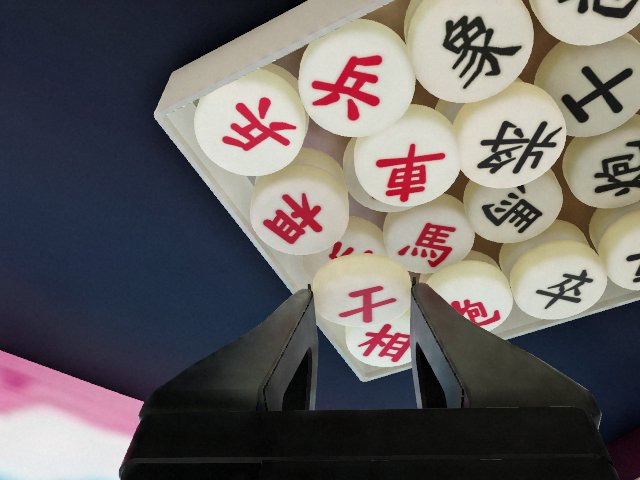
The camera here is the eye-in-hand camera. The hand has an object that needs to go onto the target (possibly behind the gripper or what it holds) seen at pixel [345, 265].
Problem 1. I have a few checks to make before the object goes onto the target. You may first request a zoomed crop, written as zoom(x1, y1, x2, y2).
zoom(250, 100, 450, 300)
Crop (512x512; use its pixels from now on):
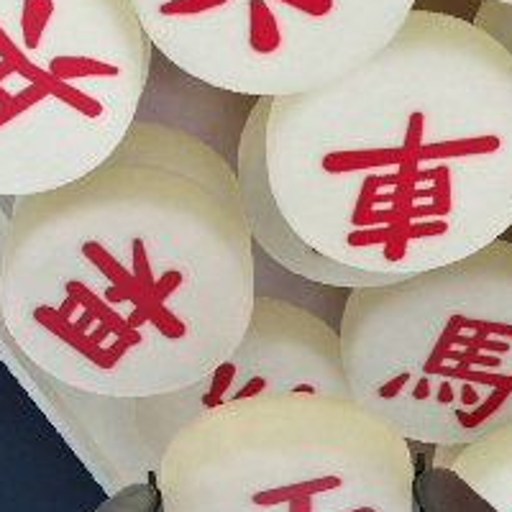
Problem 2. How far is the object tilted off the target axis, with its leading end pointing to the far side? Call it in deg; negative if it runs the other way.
-14
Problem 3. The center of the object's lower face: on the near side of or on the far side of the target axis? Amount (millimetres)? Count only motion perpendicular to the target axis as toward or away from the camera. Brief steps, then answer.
Leading end at (284, 453), target at (245, 424)
Gap along the axis ≈ 14.8 mm
Pushed straight on, it lands at (280, 363)
Its miss has a component of 59.7 px to the near side
Scale that way ≈ 6.35 px/mm
Offset = 59.7 / 6.35 = 9.4 mm
So: 9.4 mm to the near side
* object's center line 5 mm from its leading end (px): (286, 494)
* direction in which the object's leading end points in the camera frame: [0.00, -0.81, 0.58]
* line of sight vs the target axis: 43°
